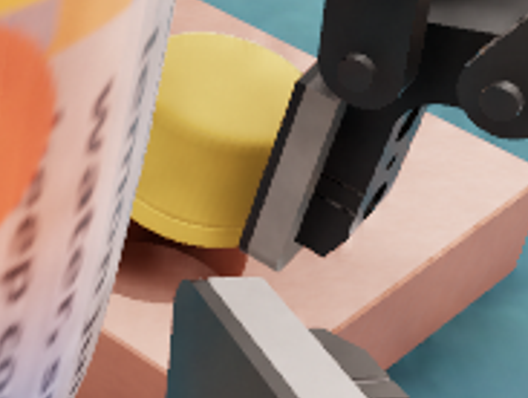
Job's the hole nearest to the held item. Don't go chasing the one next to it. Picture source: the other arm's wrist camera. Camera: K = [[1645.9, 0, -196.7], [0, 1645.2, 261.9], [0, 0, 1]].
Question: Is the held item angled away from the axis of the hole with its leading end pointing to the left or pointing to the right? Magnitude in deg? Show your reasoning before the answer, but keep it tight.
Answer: Leading end at [193, 183]
20 mm back along its center line: [228, 86]
If it were straight, that would be at [215, 80]
The difference has a component of 14.2 px to the right
At about 6.61 px/mm, that's 14.2 / 6.61 = 2.1 mm
Its tail end leans asin(2.1 / 20) = 6° that way, so its leading end points to the left
Answer: Left, 6°
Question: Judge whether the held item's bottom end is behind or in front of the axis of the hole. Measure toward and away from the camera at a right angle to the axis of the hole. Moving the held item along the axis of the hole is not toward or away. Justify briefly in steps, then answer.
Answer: Leading end at [193, 183], hole at [152, 243]
Gap along the axis ≈ 15.6 mm
Pushed straight in, it lands at [178, 257]
Its miss has a component of 9.0 px toward the viewer
Scale that way ≈ 3.6 px/mm
Offset = 9.0 / 3.6 = 2.5 mm
Answer: In front
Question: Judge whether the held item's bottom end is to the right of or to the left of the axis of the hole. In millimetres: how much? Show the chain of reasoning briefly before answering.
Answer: Leading end at [193, 183], hole at [152, 243]
Gap along the axis ≈ 15.6 mm
Pushed straight in, it lands at [178, 257]
Its miss has a component of 27.6 px to the right
Scale that way ≈ 6.01 px/mm
Offset = 27.6 / 6.01 = 4.6 mm
Answer: Right, 4.6 mm
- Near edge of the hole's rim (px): [140, 301]
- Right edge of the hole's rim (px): [246, 261]
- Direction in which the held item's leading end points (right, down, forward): [-0.11, 0.72, 0.69]
